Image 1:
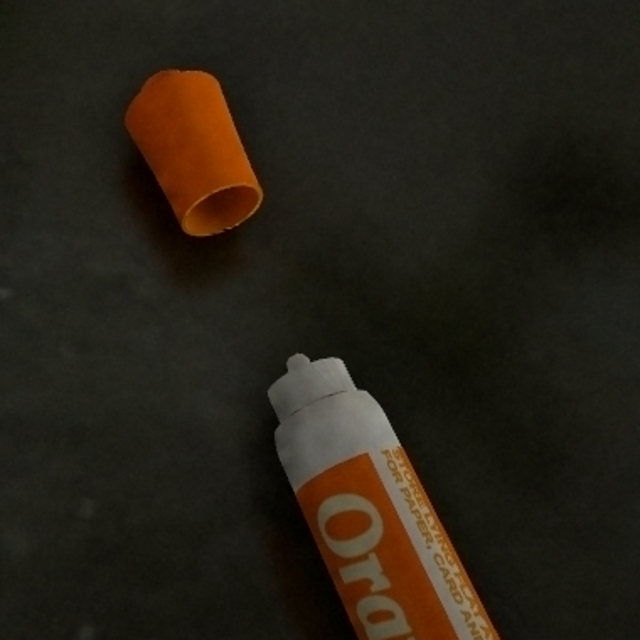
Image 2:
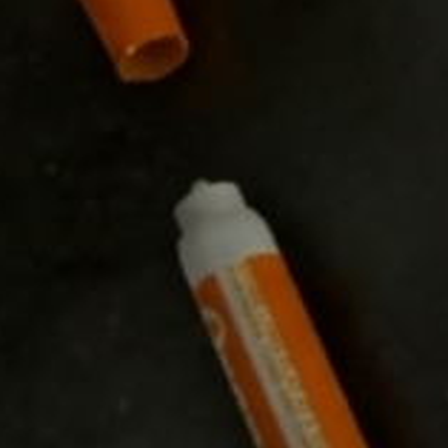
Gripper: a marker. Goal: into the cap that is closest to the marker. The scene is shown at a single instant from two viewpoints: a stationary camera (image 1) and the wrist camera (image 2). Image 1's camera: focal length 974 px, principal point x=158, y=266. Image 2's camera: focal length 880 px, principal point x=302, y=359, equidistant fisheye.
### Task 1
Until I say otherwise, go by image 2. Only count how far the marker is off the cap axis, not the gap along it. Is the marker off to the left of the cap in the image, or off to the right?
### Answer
It's off to the left.
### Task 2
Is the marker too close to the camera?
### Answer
Yes.
